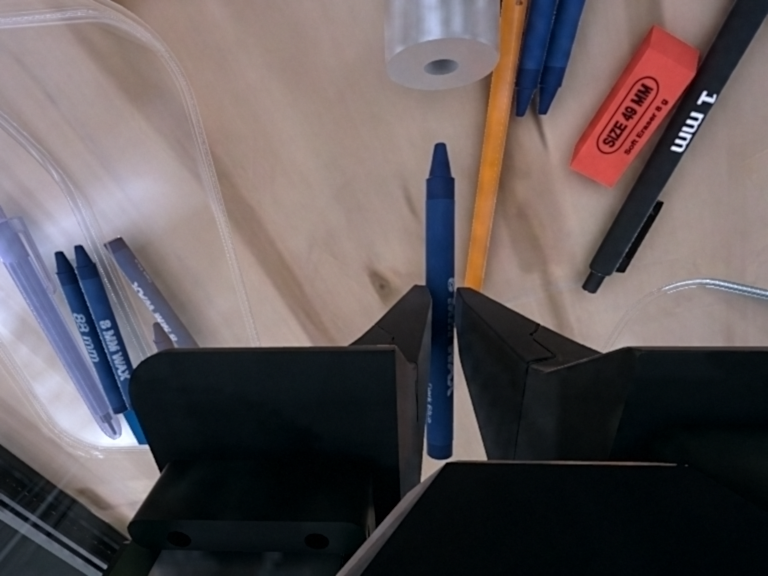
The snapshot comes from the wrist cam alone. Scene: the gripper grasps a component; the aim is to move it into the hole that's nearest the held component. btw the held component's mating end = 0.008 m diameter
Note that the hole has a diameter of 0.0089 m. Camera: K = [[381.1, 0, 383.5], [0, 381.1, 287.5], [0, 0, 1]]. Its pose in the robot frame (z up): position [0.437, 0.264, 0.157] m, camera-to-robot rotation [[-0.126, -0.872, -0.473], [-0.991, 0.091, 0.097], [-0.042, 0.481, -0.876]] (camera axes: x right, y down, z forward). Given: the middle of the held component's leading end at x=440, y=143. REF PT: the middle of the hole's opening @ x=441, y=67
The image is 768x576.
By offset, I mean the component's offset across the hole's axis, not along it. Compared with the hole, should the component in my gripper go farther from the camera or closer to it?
It should go closer to the camera.
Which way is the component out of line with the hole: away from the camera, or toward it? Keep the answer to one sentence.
It is out of line away from the camera.
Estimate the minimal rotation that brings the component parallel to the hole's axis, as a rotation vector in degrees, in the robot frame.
[0, 1, 0]
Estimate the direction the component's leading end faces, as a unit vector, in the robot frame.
[0.93, -0.09, -0.36]
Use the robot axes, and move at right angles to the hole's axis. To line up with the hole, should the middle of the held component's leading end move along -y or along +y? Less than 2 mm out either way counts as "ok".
ok
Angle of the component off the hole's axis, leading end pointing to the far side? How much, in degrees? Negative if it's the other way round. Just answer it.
-1
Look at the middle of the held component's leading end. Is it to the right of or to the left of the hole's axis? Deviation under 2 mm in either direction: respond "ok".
ok
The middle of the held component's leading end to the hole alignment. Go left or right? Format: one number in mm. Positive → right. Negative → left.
0
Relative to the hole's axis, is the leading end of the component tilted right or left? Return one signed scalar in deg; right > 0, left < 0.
1
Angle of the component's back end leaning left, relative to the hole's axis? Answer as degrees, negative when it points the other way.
1
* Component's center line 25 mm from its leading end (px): x=440, y=237
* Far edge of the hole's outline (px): x=441, y=75
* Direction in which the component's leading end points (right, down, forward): [-0.02, -0.99, -0.13]
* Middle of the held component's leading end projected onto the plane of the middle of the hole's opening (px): x=439, y=70
